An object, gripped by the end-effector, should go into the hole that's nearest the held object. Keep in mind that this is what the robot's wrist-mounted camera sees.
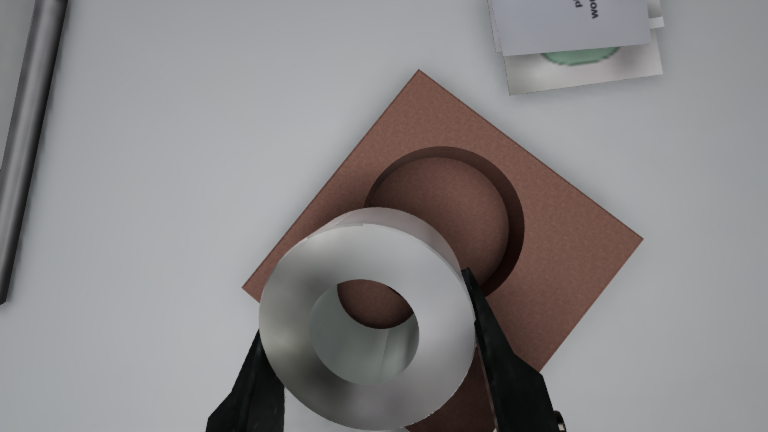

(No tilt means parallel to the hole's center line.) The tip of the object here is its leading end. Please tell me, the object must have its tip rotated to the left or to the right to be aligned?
To the left.
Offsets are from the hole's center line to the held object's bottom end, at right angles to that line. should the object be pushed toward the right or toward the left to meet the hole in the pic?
toward the right
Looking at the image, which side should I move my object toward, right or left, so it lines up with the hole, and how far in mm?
Right, 25 mm
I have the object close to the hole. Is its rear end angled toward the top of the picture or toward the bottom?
Bottom
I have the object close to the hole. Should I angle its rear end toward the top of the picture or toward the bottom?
Top
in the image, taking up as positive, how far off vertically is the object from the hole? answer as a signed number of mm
-24 mm
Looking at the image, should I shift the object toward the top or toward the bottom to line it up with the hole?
Shift it toward the top of the image.
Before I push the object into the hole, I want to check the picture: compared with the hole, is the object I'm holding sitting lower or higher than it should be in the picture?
lower
